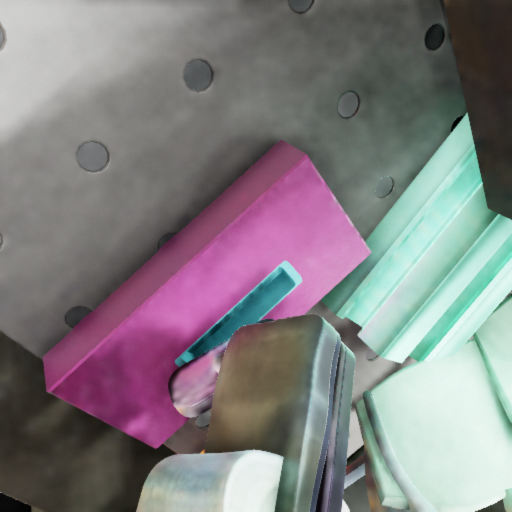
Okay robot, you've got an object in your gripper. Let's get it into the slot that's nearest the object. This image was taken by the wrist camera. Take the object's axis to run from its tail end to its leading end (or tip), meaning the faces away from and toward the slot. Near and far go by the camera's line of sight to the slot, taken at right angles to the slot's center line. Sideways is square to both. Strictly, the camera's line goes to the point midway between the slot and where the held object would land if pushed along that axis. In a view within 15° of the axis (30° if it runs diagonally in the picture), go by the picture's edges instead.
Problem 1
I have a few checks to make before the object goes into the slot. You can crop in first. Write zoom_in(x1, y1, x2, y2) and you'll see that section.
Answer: zoom_in(70, 200, 350, 480)
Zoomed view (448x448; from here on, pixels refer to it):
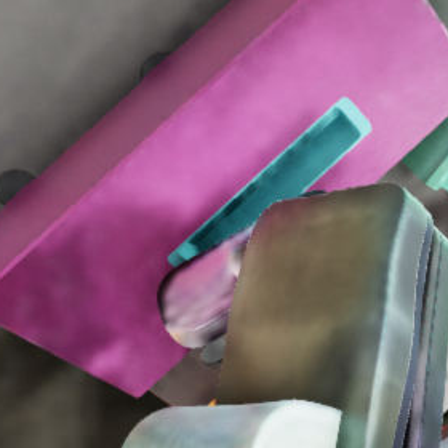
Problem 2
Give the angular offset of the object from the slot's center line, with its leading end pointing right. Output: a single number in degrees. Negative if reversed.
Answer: 4.8
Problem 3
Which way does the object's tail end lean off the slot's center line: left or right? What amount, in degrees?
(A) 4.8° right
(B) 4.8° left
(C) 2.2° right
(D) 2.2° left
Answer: B
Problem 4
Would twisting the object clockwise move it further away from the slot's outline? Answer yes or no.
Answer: Yes
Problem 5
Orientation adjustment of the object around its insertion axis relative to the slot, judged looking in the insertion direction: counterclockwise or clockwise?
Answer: counterclockwise
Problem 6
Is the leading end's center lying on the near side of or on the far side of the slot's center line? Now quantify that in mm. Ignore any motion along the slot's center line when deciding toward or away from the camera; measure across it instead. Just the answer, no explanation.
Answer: 0 mm
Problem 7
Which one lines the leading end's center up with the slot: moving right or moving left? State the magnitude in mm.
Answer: right, 7 mm
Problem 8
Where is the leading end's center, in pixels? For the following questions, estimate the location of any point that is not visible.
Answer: (243, 238)
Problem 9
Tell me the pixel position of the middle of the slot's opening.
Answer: (271, 192)
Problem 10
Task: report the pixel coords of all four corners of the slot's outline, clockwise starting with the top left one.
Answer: (176, 252), (337, 105), (363, 134), (208, 275)
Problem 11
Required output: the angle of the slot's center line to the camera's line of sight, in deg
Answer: 42.1°
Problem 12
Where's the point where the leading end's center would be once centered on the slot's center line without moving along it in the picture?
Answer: (283, 209)
